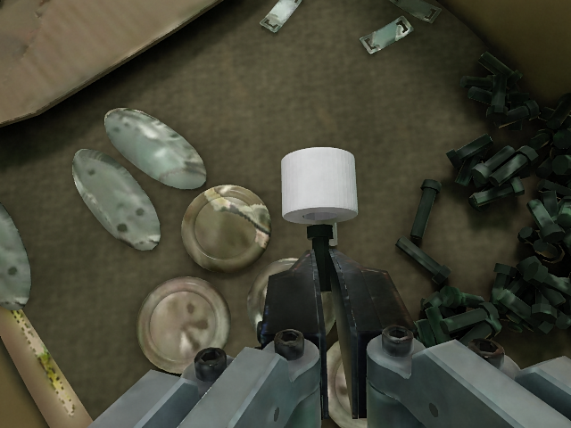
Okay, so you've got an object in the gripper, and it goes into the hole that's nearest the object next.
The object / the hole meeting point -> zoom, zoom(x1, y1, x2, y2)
zoom(260, 190, 380, 310)
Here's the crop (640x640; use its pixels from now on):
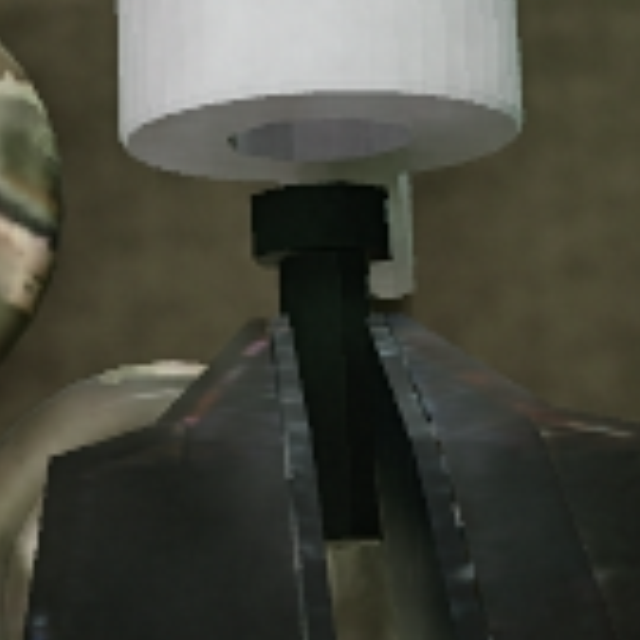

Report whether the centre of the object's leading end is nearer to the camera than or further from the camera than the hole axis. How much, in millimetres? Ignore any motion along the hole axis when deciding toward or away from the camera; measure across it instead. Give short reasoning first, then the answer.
Leading end at (320, 196), hole at (320, 140)
Gap along the axis ≈ 3.0 mm
Pushed straight in, it lands at (318, 149)
Its miss has a component of 9.3 px further from the camera
Scale that way ≈ 3.57 px/mm
Offset = 9.3 / 3.57 = 2.6 mm
=> further, 2.6 mm

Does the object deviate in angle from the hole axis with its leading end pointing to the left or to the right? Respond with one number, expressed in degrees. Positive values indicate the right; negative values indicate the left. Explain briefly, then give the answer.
Leading end at (320, 196)
20 mm back along its center line: (336, 516)
If it were straight, that would be at (333, 516)
The difference has a component of 3.2 px to the right
At about 16.42 px/mm, that's 3.2 / 16.42 = 0.2 mm
Its rear end leans asin(0.2 / 20) = 1° that way, so its leading end points to the left
=> -1
